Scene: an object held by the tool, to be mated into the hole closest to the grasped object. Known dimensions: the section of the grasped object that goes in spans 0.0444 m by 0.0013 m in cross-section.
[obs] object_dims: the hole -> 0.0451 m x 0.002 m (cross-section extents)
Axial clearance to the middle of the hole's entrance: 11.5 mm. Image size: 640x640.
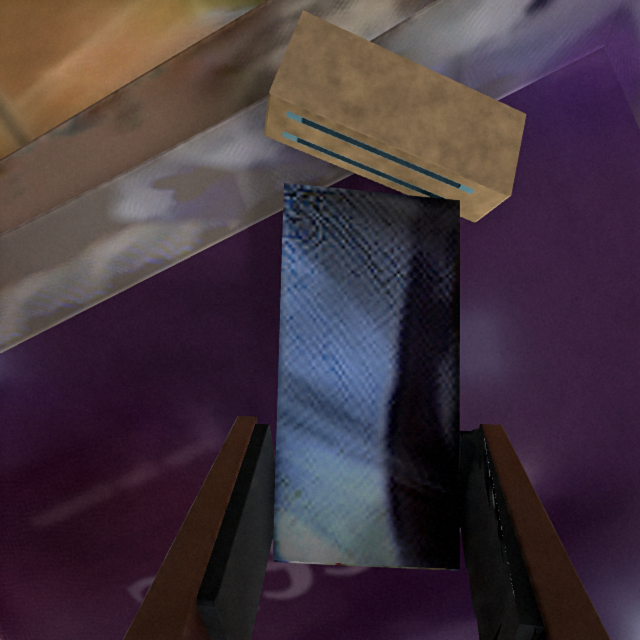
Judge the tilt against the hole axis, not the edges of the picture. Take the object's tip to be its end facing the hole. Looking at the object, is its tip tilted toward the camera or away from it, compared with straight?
toward
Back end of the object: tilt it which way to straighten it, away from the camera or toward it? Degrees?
Toward the camera, 6.4°
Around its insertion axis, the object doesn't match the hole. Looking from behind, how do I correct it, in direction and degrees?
Clockwise by 7.9°
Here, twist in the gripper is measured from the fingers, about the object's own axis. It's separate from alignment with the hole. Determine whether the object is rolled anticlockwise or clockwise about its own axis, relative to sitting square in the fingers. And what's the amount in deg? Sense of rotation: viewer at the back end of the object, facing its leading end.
clockwise, 10.9 degrees
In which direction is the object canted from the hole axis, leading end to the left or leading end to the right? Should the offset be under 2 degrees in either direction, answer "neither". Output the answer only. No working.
left
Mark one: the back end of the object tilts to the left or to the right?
right
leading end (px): (372, 190)
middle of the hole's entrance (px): (383, 154)
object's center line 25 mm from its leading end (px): (371, 287)
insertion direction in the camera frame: [0.28, -0.92, 0.27]
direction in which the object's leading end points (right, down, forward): [0.04, -0.99, 0.16]
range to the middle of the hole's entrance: 11.5 cm
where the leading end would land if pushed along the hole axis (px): (384, 152)
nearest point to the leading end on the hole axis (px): (371, 191)
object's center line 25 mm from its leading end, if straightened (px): (346, 279)
